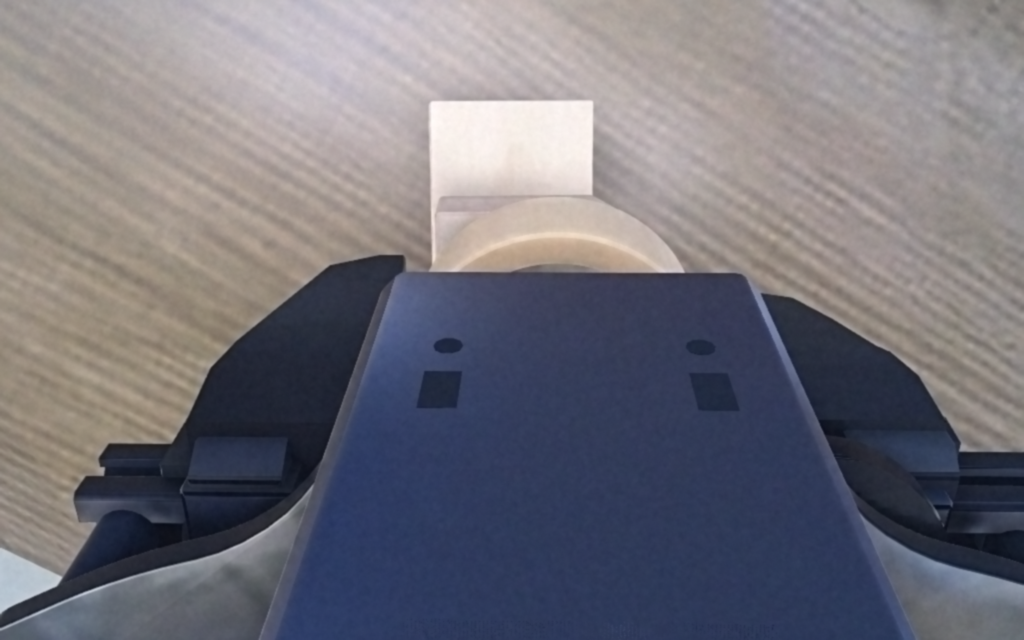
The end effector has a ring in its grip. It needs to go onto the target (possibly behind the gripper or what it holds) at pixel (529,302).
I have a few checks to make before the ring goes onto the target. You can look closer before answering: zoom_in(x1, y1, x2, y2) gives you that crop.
zoom_in(350, 130, 740, 520)
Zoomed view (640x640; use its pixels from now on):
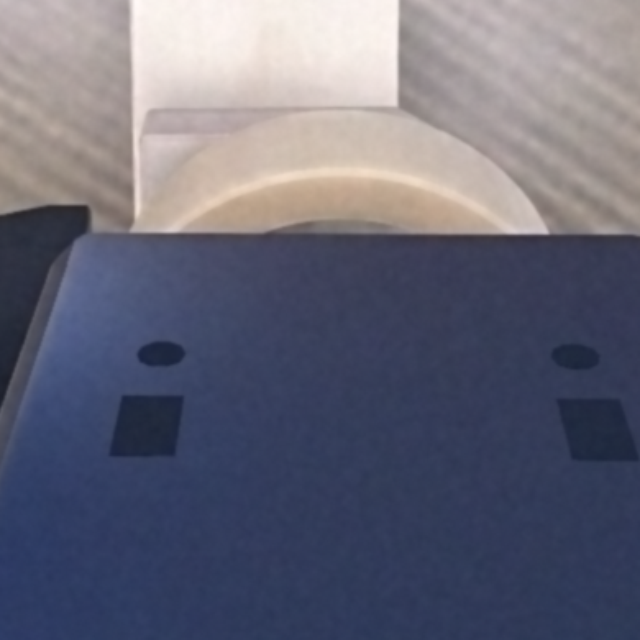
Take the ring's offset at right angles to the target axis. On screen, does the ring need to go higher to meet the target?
Yes
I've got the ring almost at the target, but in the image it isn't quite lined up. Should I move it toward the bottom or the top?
top
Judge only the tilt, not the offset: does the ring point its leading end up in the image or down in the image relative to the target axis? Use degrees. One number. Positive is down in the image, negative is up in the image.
-14
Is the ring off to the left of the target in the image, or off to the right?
It's off to the right.
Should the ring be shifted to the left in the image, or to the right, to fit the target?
It should be shifted to the left.
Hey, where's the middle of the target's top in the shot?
[294, 282]
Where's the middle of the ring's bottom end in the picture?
[336, 326]
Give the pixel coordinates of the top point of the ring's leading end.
[338, 106]
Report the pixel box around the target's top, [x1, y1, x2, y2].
[136, 126, 448, 434]
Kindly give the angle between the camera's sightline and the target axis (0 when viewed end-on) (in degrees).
11°
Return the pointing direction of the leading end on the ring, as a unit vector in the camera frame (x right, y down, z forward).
[0.03, -0.42, 0.91]
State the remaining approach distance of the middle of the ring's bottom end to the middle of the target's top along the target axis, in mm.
Unclear from nearly end-on: probably 0 to 15 mm. A side view would help.
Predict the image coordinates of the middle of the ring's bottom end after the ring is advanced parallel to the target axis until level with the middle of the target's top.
[329, 310]
